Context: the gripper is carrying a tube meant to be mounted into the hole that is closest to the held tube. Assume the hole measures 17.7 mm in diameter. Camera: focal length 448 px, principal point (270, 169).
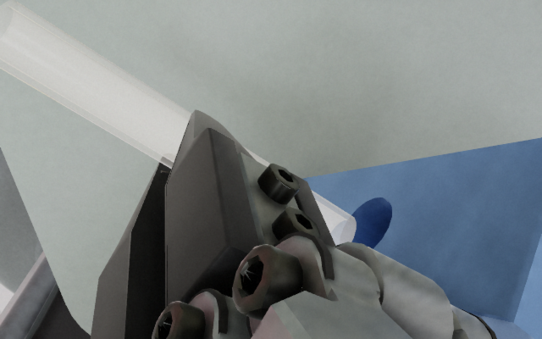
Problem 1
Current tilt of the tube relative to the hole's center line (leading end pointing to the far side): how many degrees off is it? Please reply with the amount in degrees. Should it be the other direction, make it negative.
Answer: -1
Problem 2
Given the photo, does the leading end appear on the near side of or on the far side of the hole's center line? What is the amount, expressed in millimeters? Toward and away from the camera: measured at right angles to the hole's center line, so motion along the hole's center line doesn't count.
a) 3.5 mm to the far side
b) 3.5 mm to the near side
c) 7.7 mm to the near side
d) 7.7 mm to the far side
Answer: a
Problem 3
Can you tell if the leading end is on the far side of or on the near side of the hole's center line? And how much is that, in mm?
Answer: Far side, 3.5 mm
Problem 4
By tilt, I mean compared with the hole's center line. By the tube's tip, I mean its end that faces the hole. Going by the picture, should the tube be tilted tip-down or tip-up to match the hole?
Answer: tip-down
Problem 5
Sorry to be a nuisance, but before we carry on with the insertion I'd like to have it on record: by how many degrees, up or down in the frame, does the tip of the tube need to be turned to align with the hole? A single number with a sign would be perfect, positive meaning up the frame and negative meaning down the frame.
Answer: -4°
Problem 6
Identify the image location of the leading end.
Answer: (338, 237)
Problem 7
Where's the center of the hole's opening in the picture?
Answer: (364, 227)
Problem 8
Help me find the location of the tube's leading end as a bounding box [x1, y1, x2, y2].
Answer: [322, 215, 356, 260]
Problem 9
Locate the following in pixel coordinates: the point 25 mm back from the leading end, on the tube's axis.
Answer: (258, 188)
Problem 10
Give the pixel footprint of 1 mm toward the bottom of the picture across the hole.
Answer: 4.0
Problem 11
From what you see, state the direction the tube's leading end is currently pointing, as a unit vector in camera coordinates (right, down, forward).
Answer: [0.81, 0.51, 0.30]
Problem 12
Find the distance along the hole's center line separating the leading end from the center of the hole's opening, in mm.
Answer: 2.1 mm
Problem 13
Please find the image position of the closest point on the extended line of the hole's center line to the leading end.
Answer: (358, 222)
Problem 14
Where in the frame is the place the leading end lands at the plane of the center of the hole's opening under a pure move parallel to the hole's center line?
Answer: (344, 241)
